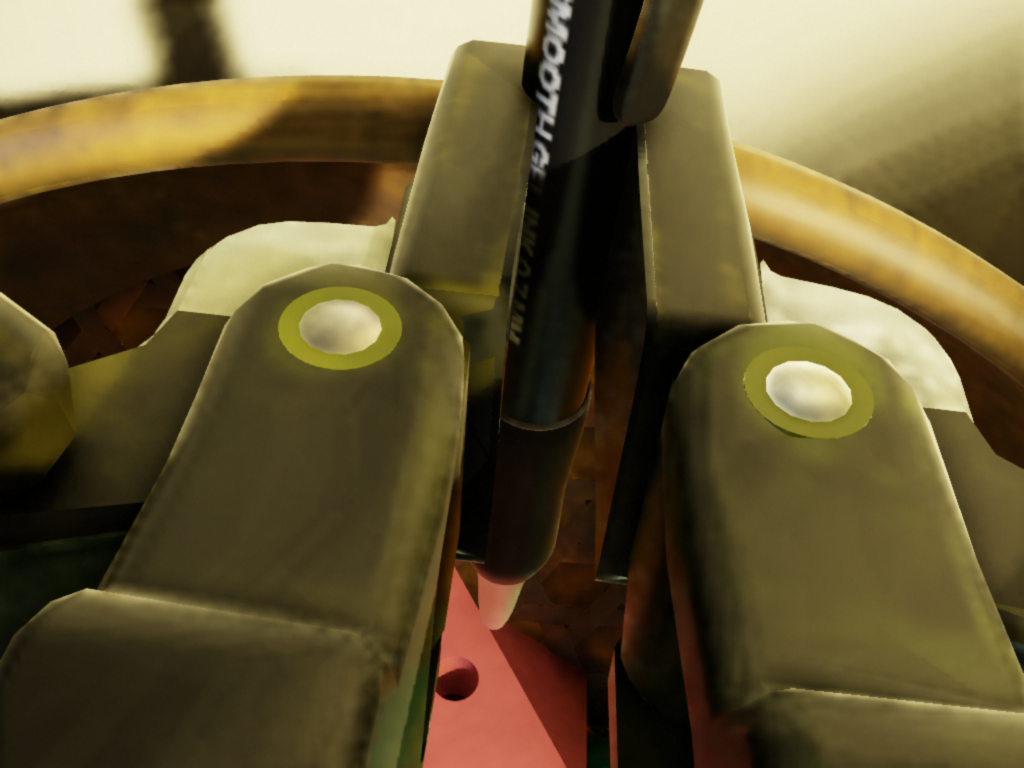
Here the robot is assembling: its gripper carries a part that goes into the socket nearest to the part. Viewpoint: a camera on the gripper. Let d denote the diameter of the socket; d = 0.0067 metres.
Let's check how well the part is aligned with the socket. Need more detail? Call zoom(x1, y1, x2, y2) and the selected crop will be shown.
zoom(330, 438, 660, 768)
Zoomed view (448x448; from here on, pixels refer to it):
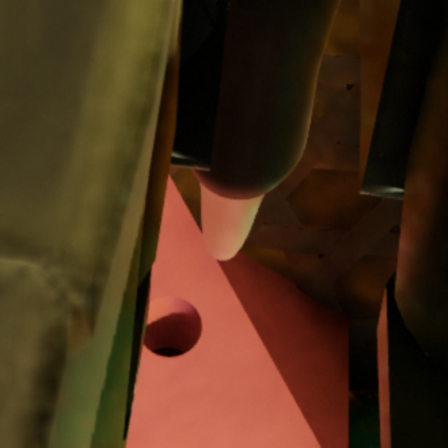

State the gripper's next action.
Shift the part 4.5 mm left and 0.5 mm farther from the camera. Then guide it straight in.
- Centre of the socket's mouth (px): (169, 326)
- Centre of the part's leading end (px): (221, 247)
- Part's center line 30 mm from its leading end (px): (252, 77)
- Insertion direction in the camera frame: [-0.06, 0.61, 0.79]
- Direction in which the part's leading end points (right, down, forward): [-0.09, 0.61, 0.79]
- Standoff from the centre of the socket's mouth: 19.7 mm
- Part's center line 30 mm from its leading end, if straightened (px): (239, 75)
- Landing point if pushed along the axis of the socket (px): (212, 334)
